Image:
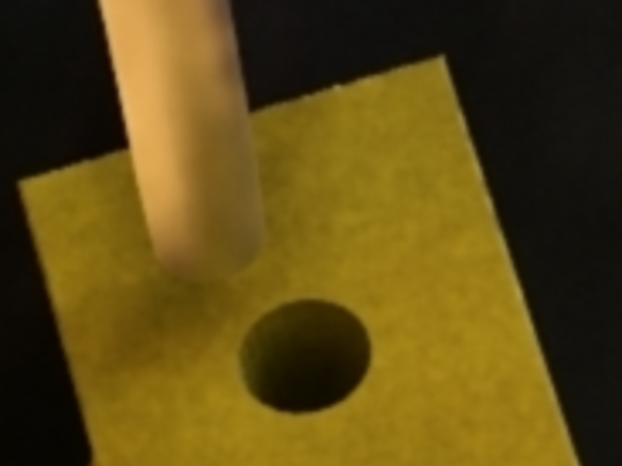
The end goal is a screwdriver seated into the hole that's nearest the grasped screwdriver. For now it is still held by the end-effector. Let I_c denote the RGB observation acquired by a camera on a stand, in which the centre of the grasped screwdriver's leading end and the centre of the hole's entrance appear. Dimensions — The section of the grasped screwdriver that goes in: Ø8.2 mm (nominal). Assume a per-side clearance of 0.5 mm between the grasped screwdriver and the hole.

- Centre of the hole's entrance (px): [304, 356]
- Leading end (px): [209, 236]
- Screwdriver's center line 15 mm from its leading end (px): [185, 111]
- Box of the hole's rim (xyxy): [238, 299, 371, 413]
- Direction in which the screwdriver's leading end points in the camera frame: [0.11, 0.57, 0.81]
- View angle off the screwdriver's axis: 34.1 degrees
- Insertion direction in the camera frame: [0.16, 0.54, 0.83]
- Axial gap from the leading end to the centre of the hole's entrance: 7 mm
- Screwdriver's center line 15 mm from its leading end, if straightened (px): [175, 119]
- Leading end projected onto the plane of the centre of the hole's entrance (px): [223, 287]

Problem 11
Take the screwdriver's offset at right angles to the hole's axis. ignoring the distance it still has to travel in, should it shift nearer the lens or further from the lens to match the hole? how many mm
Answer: nearer the lens, 7 mm

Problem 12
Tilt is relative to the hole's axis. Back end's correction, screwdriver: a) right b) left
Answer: b

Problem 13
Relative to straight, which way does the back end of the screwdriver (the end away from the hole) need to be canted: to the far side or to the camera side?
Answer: Camera side

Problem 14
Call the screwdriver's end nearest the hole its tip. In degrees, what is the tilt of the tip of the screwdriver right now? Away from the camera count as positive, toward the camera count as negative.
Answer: -1.6°
